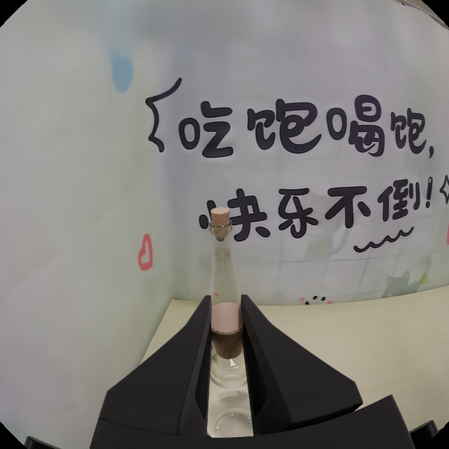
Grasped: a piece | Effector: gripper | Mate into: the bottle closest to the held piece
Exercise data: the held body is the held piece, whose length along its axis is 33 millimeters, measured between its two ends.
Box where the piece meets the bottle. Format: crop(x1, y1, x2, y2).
crop(170, 300, 280, 410)
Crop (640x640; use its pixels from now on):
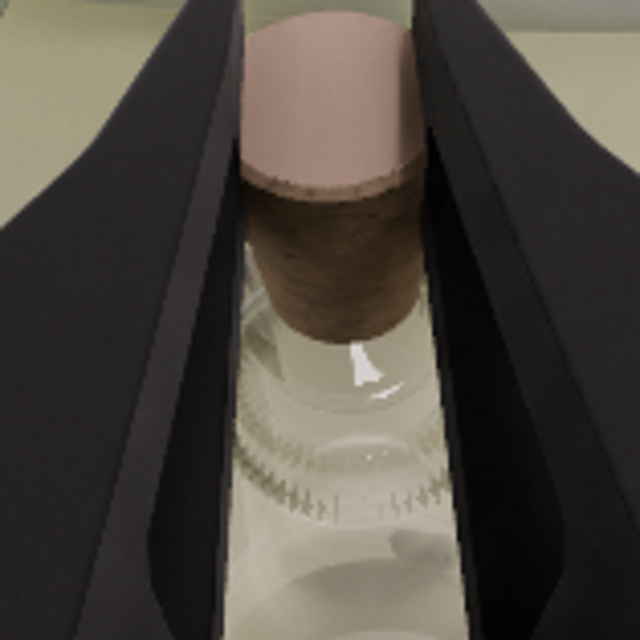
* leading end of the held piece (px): (344, 283)
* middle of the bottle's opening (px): (352, 354)
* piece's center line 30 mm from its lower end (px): (331, 117)
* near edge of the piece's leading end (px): (349, 348)
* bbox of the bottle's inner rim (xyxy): [249, 271, 457, 443]
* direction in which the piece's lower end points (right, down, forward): [0.05, 0.91, 0.41]
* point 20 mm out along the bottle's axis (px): (345, 258)
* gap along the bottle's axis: 2.6 mm
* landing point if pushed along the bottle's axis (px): (345, 295)
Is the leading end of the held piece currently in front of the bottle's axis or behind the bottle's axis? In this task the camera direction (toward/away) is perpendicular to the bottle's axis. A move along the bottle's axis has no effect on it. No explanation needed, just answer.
behind
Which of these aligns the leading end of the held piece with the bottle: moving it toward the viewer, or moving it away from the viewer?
toward
